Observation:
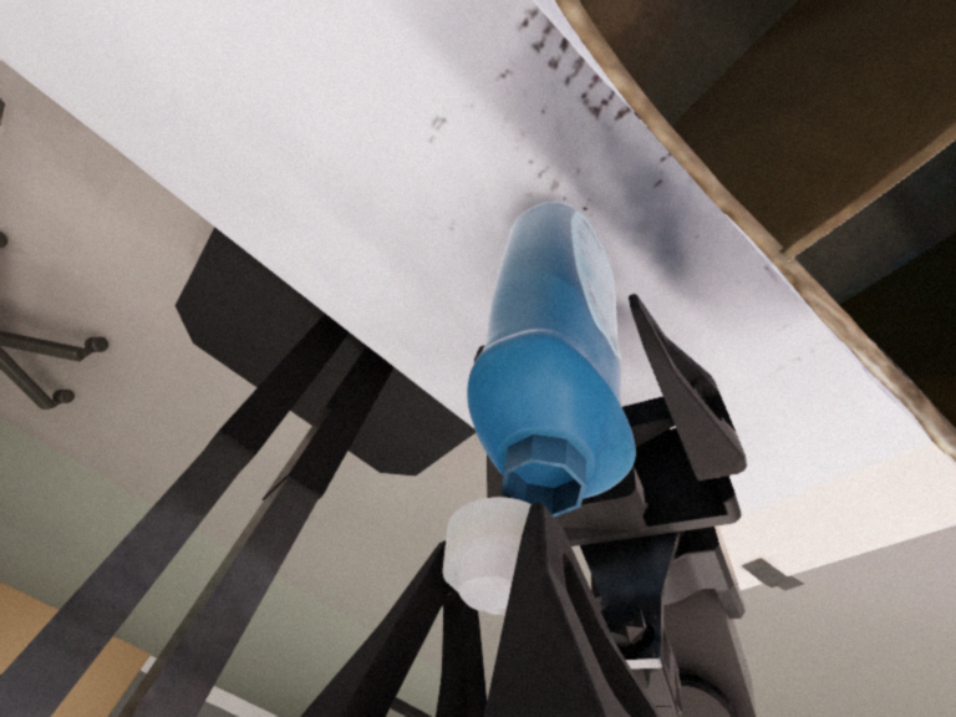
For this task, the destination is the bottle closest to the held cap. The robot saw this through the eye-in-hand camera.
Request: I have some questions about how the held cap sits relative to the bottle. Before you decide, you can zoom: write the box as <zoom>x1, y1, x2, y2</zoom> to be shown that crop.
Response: <zoom>360, 400, 650, 690</zoom>
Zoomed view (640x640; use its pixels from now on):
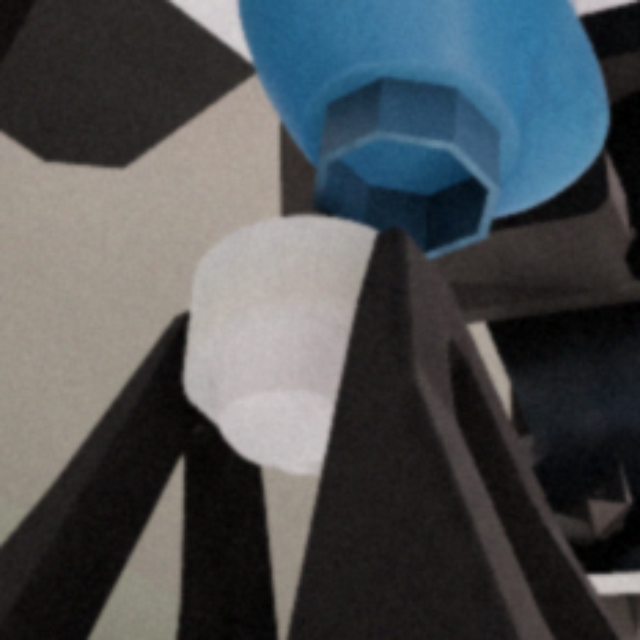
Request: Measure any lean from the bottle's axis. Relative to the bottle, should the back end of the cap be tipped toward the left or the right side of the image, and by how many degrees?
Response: Toward the left side, 9 degrees
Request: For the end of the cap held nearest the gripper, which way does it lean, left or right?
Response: right
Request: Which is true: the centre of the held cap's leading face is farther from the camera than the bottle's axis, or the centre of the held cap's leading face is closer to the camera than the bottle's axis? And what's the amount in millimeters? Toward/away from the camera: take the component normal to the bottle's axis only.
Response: Farther, 11.9 mm
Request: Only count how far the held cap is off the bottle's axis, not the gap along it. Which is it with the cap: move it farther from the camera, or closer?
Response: Move it closer to the camera, 11.9 mm.
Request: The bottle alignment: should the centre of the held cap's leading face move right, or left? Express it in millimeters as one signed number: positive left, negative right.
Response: -11.7
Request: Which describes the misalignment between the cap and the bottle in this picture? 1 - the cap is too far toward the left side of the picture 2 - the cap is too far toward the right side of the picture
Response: 1
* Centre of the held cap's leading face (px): (306, 290)
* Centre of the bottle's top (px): (402, 198)
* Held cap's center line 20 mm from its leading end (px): (310, 430)
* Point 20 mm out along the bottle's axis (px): (392, 327)
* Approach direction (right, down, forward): [0.17, -0.56, 0.81]
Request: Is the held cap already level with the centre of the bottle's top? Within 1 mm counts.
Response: No
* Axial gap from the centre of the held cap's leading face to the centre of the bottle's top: 8.6 mm
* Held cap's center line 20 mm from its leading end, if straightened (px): (284, 428)
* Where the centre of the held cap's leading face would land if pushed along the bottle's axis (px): (314, 239)
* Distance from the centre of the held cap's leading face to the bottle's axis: 16.7 mm
